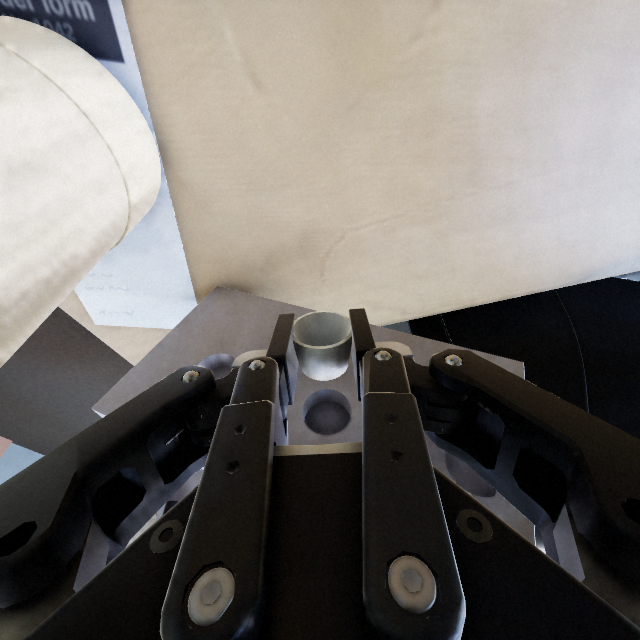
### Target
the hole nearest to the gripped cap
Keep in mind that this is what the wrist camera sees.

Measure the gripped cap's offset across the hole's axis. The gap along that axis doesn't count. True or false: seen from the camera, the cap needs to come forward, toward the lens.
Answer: True
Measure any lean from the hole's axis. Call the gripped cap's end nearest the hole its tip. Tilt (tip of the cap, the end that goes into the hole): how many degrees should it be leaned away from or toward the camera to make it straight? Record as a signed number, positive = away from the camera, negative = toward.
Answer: 11°
